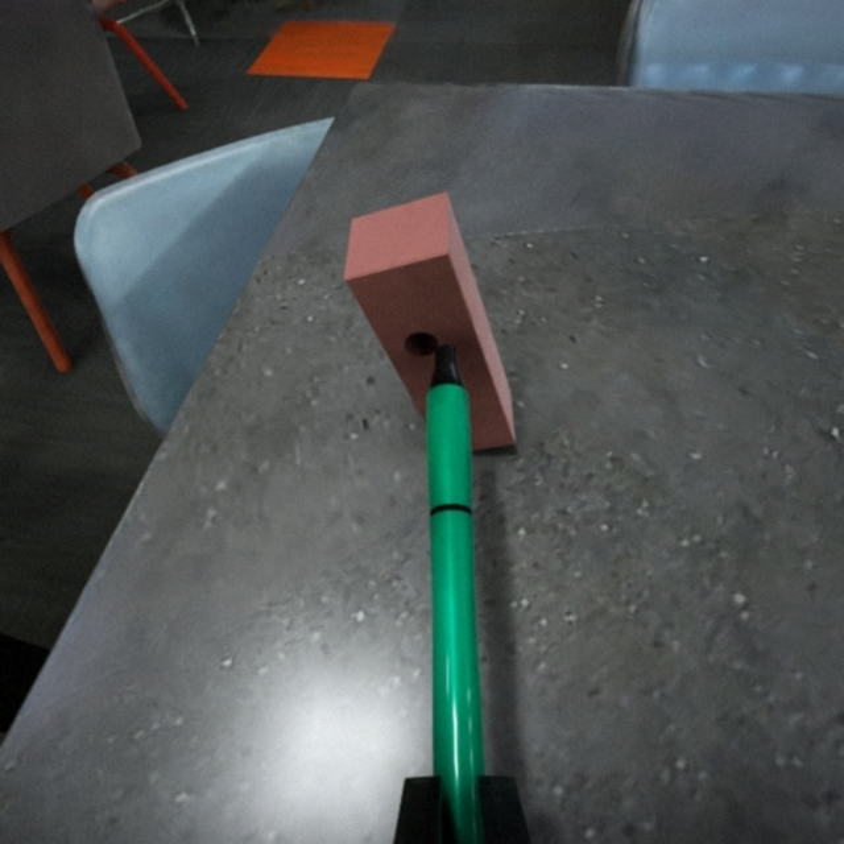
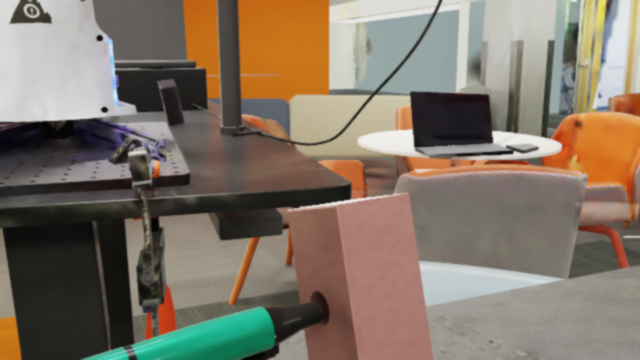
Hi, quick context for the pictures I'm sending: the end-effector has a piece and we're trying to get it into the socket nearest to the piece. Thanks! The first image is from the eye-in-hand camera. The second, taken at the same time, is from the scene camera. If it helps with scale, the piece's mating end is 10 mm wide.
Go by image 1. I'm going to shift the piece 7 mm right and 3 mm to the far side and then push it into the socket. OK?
Not yet. That move goes the wrong way. Move the piece 7 mm left and 3 mm to the far side. Then slide it straight in.
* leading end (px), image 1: (445, 349)
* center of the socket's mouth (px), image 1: (421, 344)
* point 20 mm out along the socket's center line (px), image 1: (420, 395)
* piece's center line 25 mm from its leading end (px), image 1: (448, 418)
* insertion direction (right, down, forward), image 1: [0.01, -0.82, 0.58]
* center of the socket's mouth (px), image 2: (319, 308)
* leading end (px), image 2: (318, 311)
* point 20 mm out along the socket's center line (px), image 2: (261, 324)
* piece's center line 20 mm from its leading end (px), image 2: (256, 330)
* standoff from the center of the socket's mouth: 5 mm
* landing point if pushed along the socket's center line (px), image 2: (333, 307)
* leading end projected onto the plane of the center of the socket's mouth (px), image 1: (445, 336)
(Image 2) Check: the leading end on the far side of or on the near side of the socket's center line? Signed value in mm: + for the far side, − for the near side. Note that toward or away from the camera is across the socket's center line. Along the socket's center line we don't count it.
-8
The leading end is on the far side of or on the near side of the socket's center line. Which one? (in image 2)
near side
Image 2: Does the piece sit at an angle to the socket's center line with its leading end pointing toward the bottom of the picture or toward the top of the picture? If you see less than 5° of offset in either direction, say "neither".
neither
